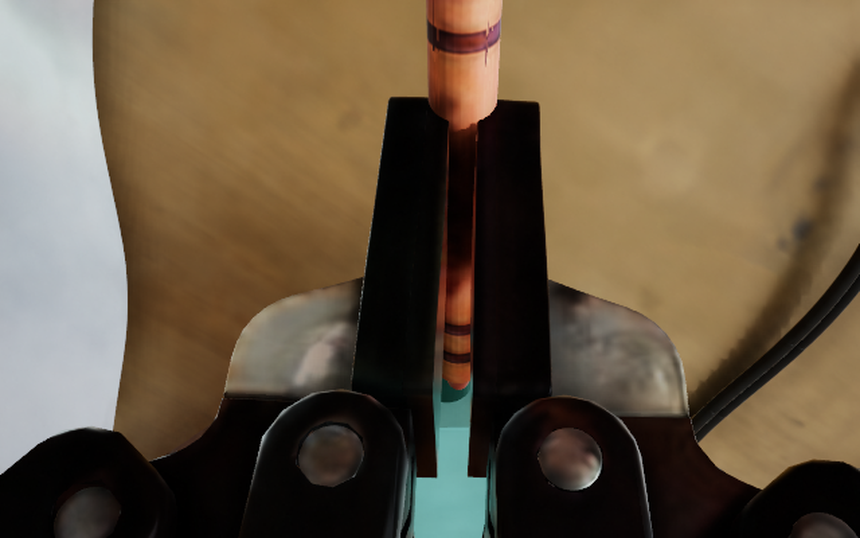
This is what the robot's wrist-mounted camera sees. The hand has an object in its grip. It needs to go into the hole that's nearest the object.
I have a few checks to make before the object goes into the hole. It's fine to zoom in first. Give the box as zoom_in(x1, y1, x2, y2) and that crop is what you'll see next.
zoom_in(310, 240, 550, 480)
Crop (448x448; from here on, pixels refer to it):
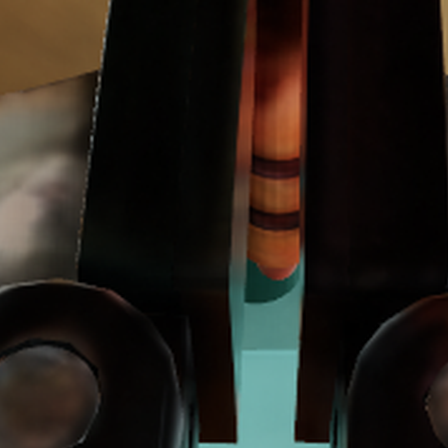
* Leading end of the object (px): (276, 266)
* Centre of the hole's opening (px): (252, 260)
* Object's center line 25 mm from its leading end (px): (279, 67)
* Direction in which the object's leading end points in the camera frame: [0.02, 0.69, 0.72]
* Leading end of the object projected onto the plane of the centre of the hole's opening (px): (275, 280)

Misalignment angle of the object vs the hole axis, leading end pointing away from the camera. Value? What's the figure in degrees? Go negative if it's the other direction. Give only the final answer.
1

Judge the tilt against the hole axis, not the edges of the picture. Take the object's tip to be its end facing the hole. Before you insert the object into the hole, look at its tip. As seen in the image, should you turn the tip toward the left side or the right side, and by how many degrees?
The left side, 3 degrees

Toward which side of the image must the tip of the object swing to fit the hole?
Left

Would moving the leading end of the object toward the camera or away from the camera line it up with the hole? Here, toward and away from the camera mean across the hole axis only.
Away

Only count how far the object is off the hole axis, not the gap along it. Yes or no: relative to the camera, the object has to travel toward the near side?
No
